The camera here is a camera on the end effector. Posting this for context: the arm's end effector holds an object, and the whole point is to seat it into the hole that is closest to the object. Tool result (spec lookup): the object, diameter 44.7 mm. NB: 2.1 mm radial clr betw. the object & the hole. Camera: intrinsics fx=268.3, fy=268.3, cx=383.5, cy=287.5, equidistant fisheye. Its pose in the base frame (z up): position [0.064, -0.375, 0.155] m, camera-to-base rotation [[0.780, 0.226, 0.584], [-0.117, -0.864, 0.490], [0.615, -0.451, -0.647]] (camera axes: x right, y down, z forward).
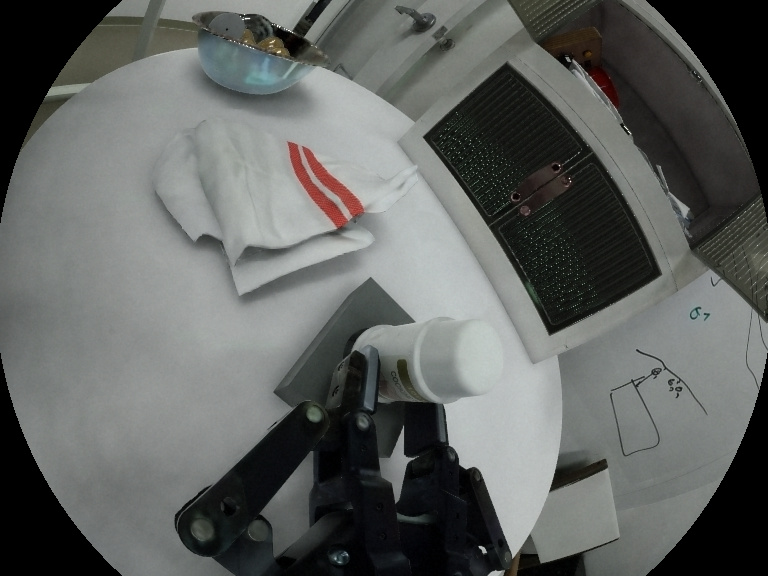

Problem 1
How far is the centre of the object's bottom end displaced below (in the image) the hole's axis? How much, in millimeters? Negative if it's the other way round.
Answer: +0.6
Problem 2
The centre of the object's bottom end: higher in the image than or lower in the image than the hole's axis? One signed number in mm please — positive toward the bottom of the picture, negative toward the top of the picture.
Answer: +0.6
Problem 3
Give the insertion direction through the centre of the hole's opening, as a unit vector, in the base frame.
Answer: [0.00, 0.00, -1.00]
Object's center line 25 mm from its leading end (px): (411, 362)
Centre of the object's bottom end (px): (384, 363)
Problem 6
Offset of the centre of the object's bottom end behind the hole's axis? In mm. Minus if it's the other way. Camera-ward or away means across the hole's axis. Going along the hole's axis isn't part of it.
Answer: -3.6
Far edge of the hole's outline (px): (404, 354)
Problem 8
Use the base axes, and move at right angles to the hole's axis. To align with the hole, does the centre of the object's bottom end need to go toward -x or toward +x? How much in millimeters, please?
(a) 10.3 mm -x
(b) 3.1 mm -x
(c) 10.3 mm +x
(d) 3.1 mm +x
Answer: d
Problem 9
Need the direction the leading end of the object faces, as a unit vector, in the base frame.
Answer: [0.12, 0.23, -0.97]
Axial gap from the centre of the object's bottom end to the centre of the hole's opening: 9.9 mm
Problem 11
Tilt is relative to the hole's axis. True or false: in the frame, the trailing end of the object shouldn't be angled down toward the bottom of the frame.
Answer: True
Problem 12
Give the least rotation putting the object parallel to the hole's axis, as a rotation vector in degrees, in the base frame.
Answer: [-13, 7, 0]
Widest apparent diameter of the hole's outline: 80 px
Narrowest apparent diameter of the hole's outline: 62 px
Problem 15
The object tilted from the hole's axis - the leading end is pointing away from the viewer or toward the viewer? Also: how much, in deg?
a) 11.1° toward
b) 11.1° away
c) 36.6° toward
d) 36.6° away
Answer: b
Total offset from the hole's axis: 3.6 mm
